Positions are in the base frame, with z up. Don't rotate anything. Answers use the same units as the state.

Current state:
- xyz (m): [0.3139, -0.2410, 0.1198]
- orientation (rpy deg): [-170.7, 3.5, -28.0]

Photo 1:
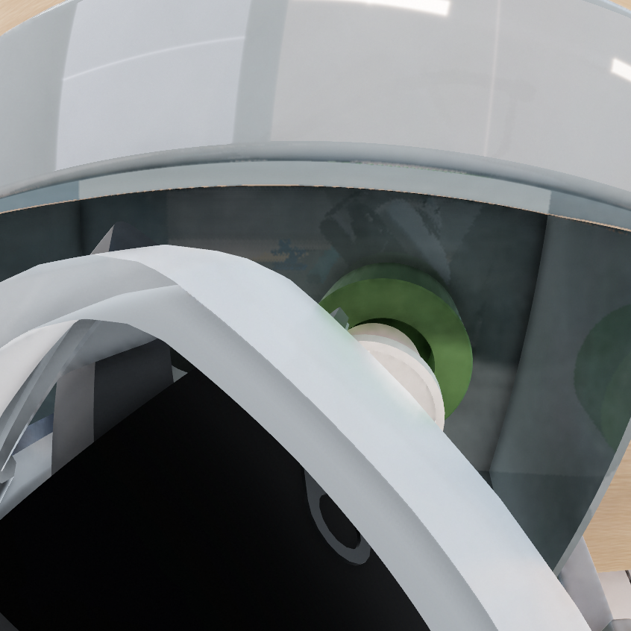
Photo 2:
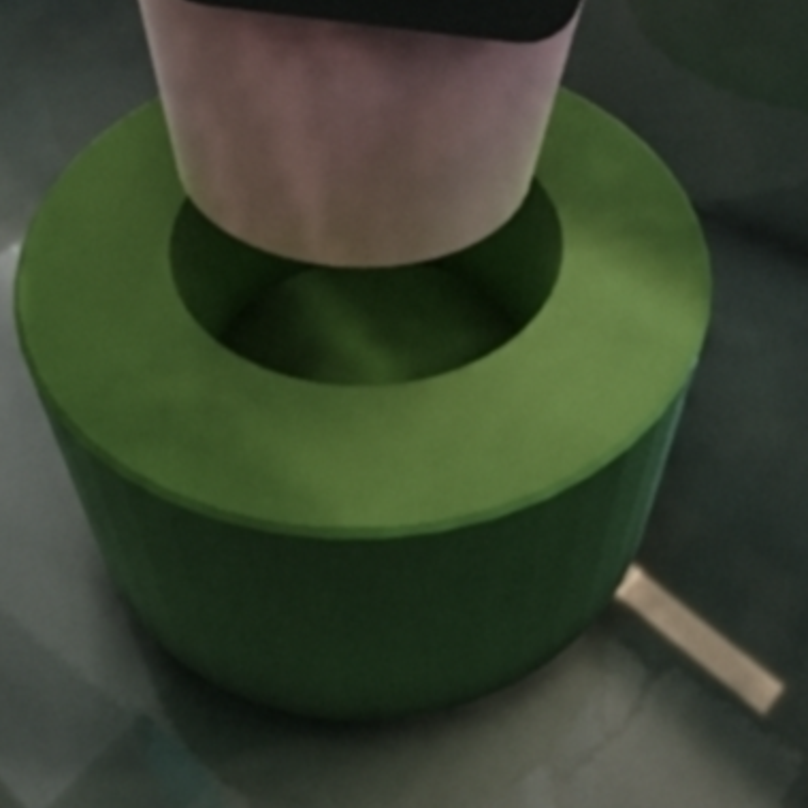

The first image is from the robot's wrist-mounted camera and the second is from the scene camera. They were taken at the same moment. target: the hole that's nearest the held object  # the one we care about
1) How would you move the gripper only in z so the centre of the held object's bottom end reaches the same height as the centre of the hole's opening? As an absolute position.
[0.3139, -0.2410, 0.1103]

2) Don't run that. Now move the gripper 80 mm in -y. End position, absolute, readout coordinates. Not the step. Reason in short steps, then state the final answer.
Now at [0.3139, -0.2410, 0.1198]
Move by [0.0000, -0.0800, 0.0000]
x: 0.3139 + 0.0000 = 0.3139
y: -0.2410 - 0.0800 = -0.3210
z: 0.1198 + 0.0000 = 0.1198
Answer: [0.3139, -0.3210, 0.1198]

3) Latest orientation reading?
[-170.7, 3.5, -28.0]
